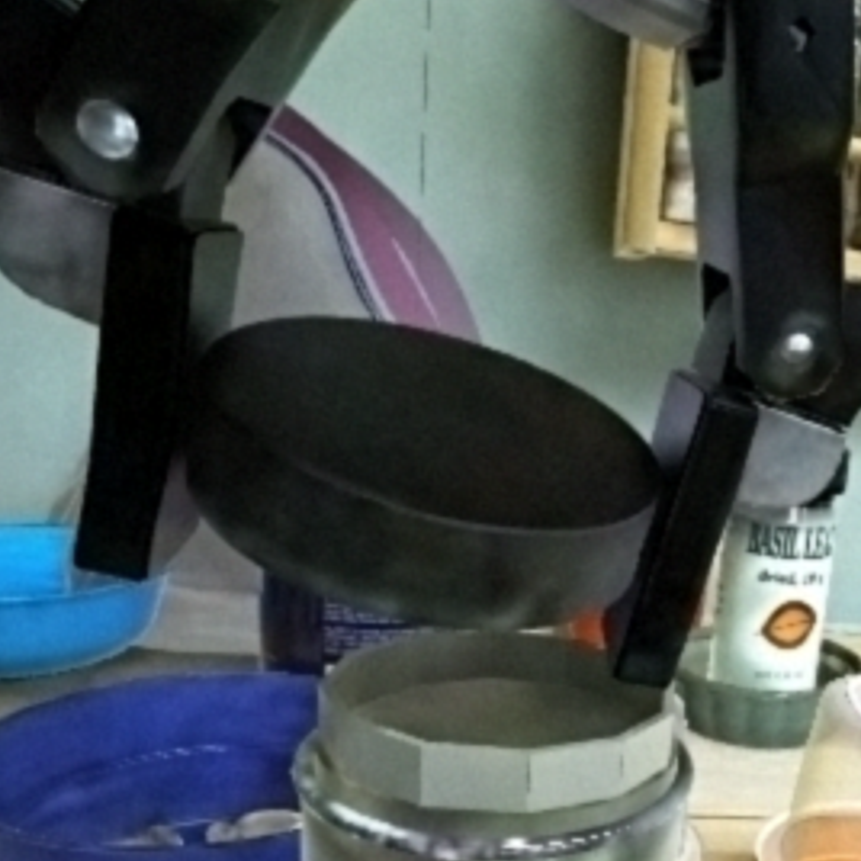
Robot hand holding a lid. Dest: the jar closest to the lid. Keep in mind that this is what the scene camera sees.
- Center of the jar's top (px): x=507, y=682
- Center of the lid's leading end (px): x=430, y=506
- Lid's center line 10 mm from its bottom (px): x=447, y=431
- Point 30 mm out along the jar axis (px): x=520, y=447
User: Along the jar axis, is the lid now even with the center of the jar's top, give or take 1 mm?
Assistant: No
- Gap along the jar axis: 22 mm
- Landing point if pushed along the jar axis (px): x=425, y=682
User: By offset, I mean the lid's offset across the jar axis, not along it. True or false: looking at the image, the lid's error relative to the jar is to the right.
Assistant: False
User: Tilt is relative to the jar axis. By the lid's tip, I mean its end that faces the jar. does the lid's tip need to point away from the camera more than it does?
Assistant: no
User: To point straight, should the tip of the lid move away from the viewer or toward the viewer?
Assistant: toward
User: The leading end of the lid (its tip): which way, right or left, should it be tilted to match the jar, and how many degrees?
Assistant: Right, 10°
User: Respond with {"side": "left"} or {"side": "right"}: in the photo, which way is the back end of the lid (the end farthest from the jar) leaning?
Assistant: {"side": "right"}
